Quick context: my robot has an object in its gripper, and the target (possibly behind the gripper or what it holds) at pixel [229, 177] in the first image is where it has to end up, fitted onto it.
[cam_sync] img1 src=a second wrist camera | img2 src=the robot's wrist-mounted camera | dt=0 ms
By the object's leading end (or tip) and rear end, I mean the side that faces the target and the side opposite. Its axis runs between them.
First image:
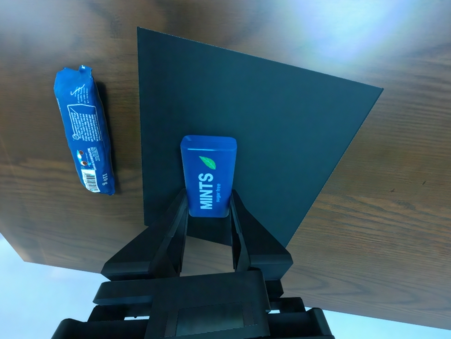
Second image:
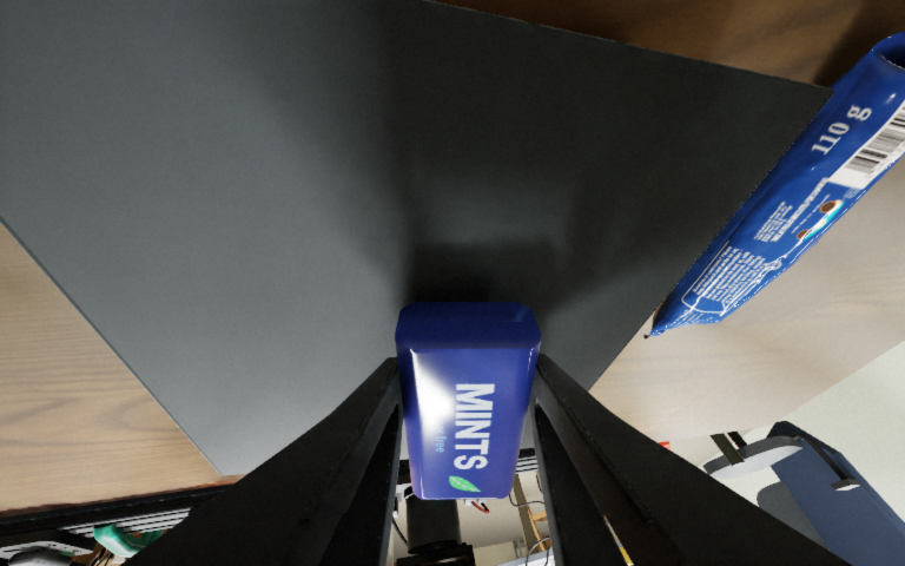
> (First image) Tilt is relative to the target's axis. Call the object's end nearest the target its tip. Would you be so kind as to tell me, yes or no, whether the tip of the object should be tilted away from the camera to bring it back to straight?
Yes

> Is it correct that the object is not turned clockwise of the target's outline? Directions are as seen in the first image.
Yes

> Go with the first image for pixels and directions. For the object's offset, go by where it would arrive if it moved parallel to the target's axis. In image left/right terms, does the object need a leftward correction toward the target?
No

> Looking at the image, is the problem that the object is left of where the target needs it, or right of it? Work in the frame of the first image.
It's left of it.

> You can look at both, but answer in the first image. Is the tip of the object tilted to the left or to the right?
The tip is tilted to the left.

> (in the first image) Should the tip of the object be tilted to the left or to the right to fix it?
The tip should be tilted to the right.

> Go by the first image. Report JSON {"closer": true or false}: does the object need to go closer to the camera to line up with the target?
{"closer": false}
